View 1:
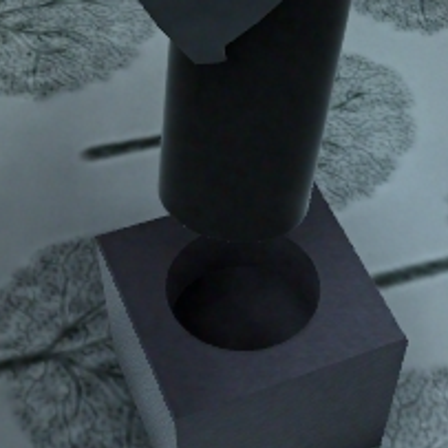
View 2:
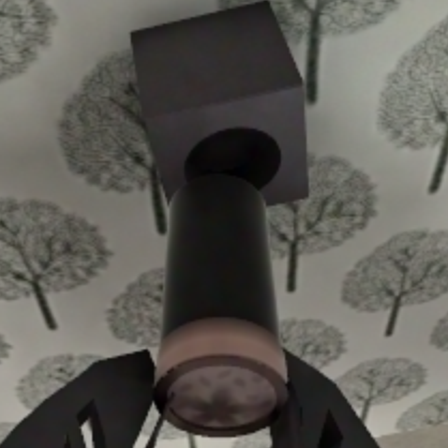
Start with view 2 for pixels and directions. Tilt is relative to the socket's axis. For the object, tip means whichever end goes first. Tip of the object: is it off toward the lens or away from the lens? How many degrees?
Away from the lens, 10°

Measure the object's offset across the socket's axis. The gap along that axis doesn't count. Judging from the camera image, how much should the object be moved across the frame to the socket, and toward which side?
5.8 mm toward the right

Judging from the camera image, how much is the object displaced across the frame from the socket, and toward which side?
5.8 mm toward the left

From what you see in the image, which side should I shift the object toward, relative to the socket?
The right

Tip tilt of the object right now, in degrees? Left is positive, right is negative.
-7°

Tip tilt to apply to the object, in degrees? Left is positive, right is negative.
+7°

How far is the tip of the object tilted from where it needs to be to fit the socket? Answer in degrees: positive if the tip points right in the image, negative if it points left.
+7°
